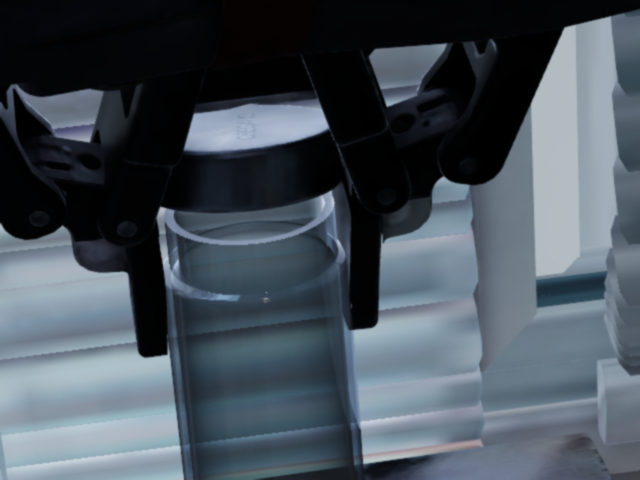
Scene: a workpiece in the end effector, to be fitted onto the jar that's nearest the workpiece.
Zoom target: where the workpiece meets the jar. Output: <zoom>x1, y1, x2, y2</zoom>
<zoom>130, 60, 420, 350</zoom>
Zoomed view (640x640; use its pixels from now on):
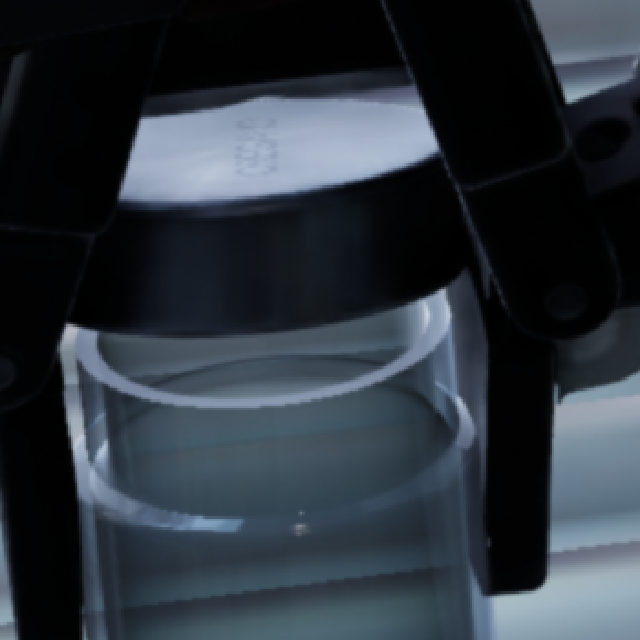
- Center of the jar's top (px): [263, 326]
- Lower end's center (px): [252, 278]
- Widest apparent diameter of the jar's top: 375 px
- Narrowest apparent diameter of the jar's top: 153 px
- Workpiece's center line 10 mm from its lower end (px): [243, 183]
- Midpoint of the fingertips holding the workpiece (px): [269, 565]
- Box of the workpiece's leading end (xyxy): [34, 221, 469, 339]
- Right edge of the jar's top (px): [452, 309]
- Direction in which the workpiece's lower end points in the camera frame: [0.08, 0.96, 0.28]
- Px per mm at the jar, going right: 9.8
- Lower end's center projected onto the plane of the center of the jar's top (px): [255, 313]
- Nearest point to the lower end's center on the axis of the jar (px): [259, 290]
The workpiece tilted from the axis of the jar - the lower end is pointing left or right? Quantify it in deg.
0 degrees
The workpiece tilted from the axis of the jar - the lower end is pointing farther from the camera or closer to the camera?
Closer
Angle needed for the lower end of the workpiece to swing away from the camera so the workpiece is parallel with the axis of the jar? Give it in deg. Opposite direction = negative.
9
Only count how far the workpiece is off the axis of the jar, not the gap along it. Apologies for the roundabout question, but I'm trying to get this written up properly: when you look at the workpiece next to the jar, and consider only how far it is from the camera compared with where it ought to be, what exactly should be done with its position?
Move it closer to the camera
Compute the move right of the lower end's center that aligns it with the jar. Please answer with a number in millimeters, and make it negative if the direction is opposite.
1
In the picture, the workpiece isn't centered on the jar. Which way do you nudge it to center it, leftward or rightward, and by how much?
Rightward, 1 mm
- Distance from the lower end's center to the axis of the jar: 3 mm
